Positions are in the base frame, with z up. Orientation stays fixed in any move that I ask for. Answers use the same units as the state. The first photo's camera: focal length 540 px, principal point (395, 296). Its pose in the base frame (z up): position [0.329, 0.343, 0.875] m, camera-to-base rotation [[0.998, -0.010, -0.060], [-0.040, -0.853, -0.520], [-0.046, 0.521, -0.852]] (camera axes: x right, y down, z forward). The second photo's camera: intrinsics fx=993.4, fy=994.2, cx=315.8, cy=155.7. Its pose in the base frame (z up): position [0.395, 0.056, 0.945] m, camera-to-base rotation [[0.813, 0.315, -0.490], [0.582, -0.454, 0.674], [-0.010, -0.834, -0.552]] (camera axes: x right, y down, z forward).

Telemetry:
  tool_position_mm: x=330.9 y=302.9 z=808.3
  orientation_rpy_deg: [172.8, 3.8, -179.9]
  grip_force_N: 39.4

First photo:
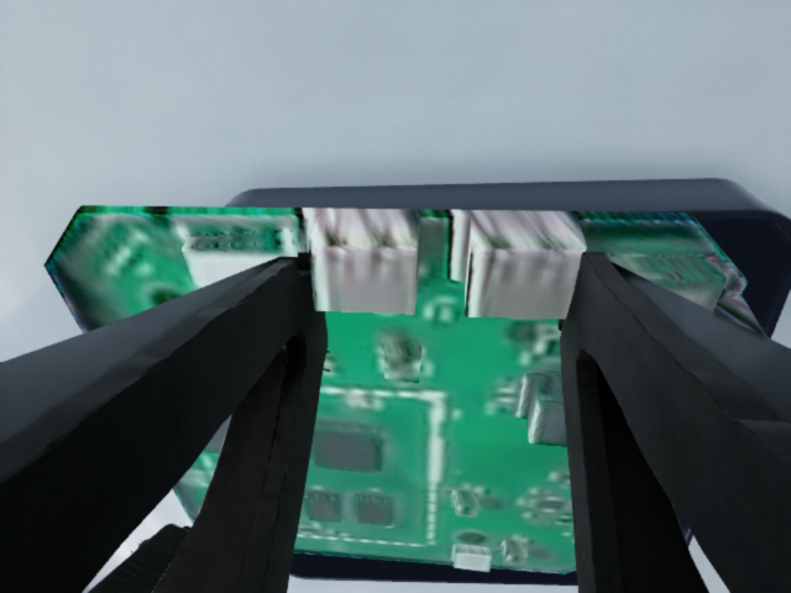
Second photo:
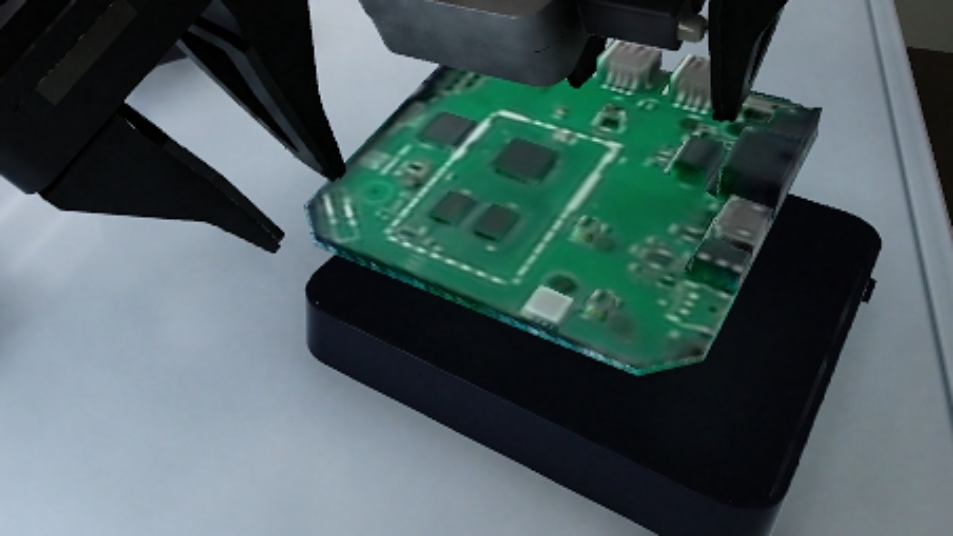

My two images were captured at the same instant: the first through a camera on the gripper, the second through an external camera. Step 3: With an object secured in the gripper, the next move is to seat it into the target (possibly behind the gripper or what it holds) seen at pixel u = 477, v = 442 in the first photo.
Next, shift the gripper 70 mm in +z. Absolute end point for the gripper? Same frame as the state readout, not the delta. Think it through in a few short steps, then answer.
Now at x=330.9 y=302.9 z=808.3
Move by x=0.0 y=0.0 z=70.0
x: 330.9 + 0.0 = 330.9
y: 302.9 + 0.0 = 302.9
z: 808.3 + 70.0 = 878.3
=> x=330.9 y=302.9 z=878.3
